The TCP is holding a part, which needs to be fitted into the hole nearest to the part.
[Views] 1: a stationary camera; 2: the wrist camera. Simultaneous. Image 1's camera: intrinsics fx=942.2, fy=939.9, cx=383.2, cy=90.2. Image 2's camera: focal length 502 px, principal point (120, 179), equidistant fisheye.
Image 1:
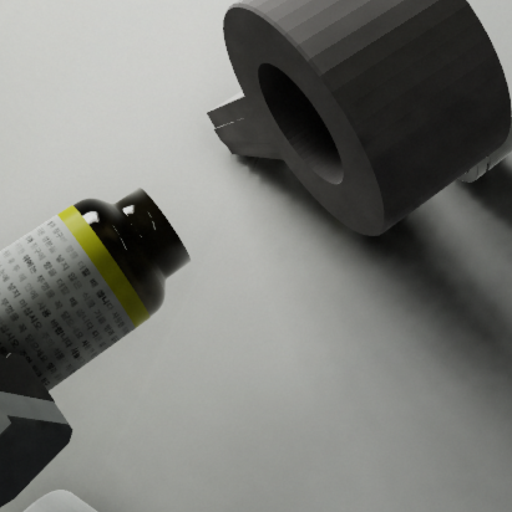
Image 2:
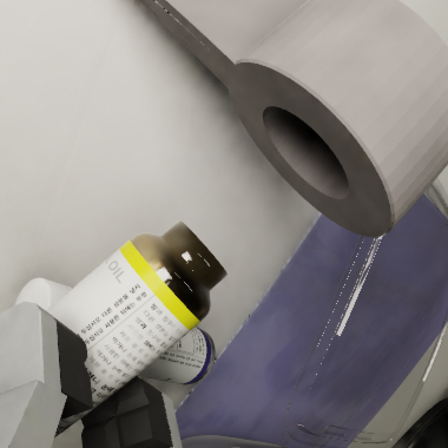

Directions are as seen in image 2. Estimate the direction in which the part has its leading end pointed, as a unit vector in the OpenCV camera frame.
[0.76, -0.65, 0.03]
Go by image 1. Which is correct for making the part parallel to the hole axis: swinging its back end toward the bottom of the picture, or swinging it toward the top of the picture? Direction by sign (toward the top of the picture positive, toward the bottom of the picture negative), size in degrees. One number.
1
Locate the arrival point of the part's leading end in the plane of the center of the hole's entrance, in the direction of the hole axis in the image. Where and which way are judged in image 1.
(304, 132)
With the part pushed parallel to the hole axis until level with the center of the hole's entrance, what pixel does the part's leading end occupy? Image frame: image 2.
(302, 155)
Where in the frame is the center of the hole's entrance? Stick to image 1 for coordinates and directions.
(299, 124)
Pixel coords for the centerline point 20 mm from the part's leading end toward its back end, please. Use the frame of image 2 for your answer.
(133, 307)
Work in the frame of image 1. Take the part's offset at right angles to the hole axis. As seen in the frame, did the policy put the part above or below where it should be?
Below
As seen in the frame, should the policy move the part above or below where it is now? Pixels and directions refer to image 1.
Above
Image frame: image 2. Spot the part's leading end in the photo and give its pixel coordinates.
(203, 247)
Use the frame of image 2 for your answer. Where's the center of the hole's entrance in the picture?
(304, 153)
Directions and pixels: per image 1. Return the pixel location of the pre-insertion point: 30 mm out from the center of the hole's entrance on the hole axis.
(162, 213)
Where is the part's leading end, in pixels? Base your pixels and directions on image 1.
(164, 224)
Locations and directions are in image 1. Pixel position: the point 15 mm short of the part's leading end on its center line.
(90, 275)
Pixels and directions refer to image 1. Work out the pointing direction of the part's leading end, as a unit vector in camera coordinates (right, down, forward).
[0.76, -0.53, 0.37]
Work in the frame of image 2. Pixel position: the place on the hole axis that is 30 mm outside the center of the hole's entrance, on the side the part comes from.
(206, 244)
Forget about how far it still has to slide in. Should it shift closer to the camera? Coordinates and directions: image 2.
Yes
